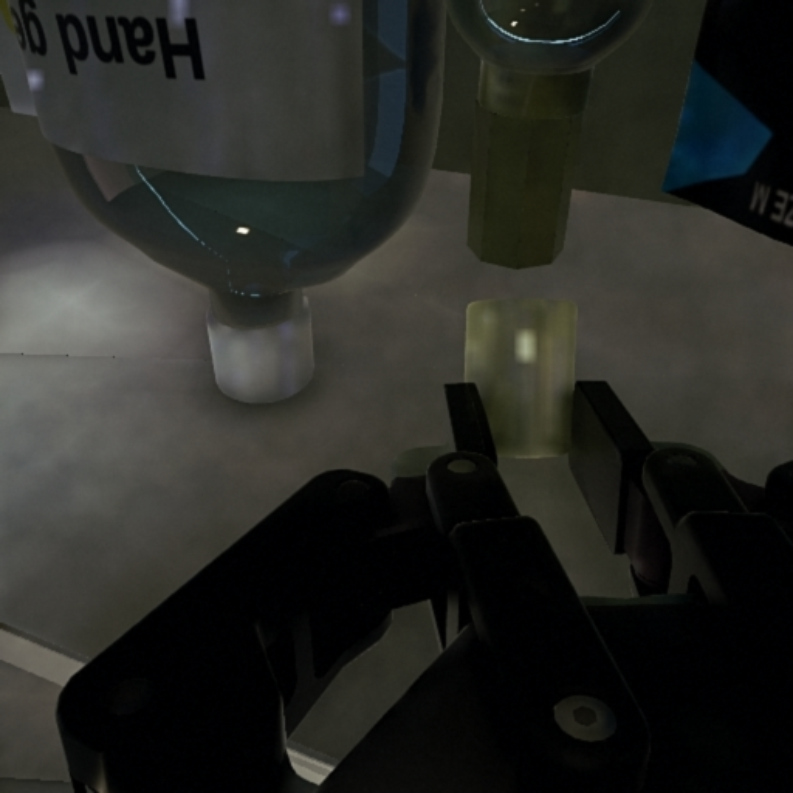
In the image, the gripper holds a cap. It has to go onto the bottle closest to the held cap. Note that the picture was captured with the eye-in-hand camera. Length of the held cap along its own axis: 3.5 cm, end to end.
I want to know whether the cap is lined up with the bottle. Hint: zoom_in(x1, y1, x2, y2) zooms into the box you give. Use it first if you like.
zoom_in(350, 110, 730, 490)
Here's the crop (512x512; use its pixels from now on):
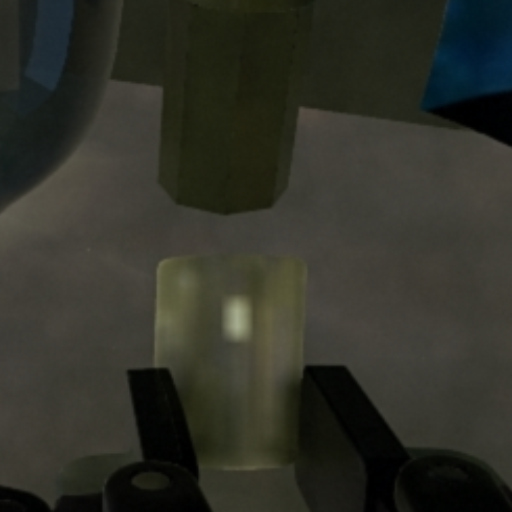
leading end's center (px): [231, 259]
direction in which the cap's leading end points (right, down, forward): [0.01, -1.00, -0.05]
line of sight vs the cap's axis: 86°
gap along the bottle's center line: 14 mm
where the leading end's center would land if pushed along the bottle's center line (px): [239, 185]

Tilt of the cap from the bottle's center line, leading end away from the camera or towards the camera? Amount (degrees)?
away, 34°

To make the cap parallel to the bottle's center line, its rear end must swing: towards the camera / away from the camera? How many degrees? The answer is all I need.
away, 34°

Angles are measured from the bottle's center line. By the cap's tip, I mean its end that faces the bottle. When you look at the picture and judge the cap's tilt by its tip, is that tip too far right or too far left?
The tip is too far left.

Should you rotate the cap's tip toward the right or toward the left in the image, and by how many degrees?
Toward the right, 5°
